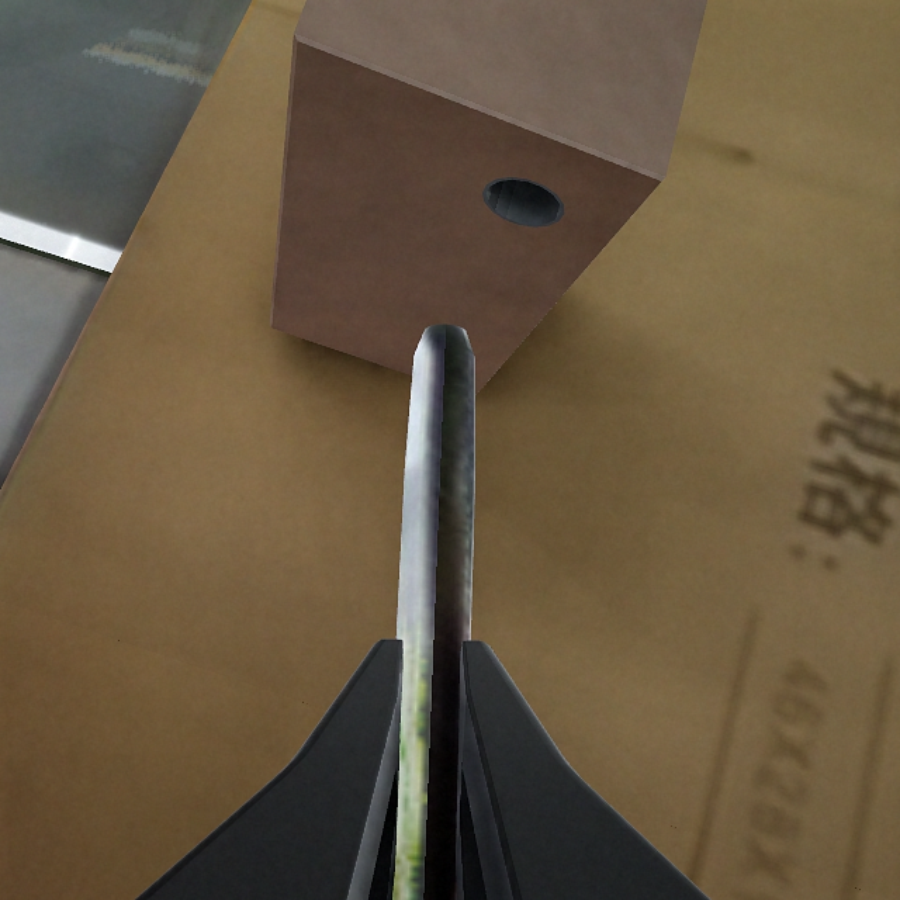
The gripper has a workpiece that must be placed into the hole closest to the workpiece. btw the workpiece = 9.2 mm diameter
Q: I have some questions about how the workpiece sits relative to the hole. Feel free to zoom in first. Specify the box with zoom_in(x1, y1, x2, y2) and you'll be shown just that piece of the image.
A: zoom_in(190, 80, 750, 640)
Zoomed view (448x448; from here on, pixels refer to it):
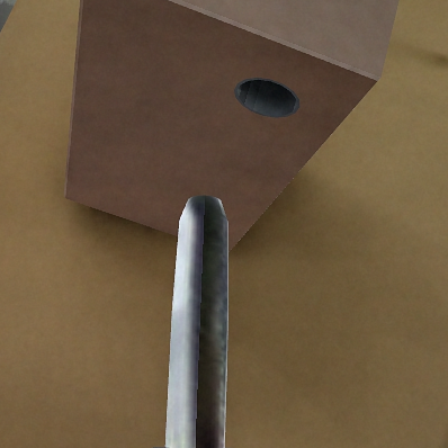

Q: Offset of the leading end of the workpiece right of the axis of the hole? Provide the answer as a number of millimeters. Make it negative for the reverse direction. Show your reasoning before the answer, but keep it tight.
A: Leading end at (204, 199), hole at (266, 98)
Gap along the axis ≈ 21.2 mm
Pushed straight in, it lands at (235, 95)
Its miss has a component of 30.8 px left
Scale that way ≈ 5.58 px/mm
Offset = 30.8 / 5.58 = 5.5 mm
So: -5.5

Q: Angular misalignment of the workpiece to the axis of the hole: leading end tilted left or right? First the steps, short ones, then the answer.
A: Leading end at (204, 199)
30 mm back along its center line: (198, 371)
If it were straight, that would be at (155, 364)
The difference has a component of 42.6 px right
At about 6.2 px/mm, that's 42.6 / 6.2 = 6.9 mm
Its tail end leans asin(6.9 / 30) = 13° that way, so its leading end points left
So: Left

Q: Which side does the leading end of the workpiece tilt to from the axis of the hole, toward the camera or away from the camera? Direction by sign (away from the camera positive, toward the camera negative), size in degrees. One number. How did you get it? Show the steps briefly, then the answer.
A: If it were straight, the workpiece would be seen about 67° from end-on
It's seen about 66° from end-on
Its tail end leans 67 - 66 = 1° toward the camera, so its leading end points away from the camera
So: 1

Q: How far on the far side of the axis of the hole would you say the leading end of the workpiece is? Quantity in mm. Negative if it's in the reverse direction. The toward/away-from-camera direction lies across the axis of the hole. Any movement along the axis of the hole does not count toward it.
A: 2.0

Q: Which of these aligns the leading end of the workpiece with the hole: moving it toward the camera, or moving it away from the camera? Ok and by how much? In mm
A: 2.0 mm toward

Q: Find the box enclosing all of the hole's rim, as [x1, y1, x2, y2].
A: [237, 80, 296, 115]

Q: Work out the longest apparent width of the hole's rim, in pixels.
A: 61

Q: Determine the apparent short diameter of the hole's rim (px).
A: 33

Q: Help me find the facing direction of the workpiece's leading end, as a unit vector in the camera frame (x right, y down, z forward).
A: [0.03, -0.96, 0.29]

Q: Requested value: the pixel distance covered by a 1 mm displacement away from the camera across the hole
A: 3.0

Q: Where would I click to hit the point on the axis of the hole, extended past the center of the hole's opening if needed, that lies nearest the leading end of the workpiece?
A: (236, 204)
